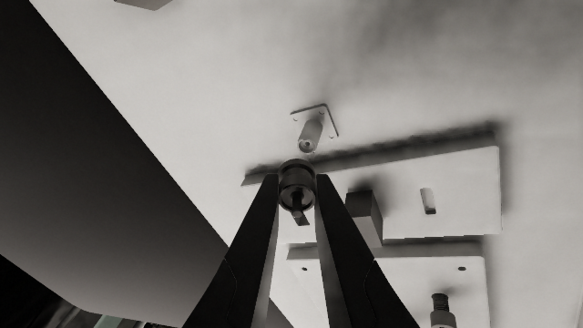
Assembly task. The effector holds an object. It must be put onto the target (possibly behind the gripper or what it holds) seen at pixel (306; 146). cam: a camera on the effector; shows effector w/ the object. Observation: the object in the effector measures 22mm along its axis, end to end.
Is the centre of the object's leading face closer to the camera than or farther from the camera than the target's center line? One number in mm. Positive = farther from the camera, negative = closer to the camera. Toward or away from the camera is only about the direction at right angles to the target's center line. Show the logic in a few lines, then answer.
Leading end at (296, 173), target at (306, 146)
Gap along the axis ≈ 10.6 mm
Pushed straight on, it lands at (302, 157)
Its miss has a component of 10.9 px farther from the camera
Scale that way ≈ 1.9 px/mm
Offset = 10.9 / 1.9 = 5.7 mm
Final answer: +5.7
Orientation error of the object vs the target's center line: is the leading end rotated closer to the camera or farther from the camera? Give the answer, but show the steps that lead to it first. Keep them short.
Leading end at (296, 173)
20 mm back along its center line: (297, 209)
If it were straight, that would be at (282, 211)
The difference has a component of 5.7 px closer to the camera
At about 1.91 px/mm, that's 5.7 / 1.91 = 3.0 mm
Its back end leans asin(3.0 / 20) = 9° that way, so its leading end points farther from the camera
Final answer: farther
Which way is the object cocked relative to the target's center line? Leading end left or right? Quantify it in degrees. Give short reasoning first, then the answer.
Leading end at (296, 173)
20 mm back along its center line: (297, 209)
If it were straight, that would be at (282, 211)
The difference has a component of 13.3 px right
At about 2.99 px/mm, that's 13.3 / 2.99 = 4.4 mm
Its back end leans asin(4.4 / 20) = 13° that way, so its leading end points left
Final answer: left, 13°
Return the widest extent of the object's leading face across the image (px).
38 px
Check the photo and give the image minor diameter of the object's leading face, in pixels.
30 px
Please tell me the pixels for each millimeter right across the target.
2.5
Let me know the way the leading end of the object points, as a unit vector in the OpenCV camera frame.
[0.00, -0.57, 0.82]
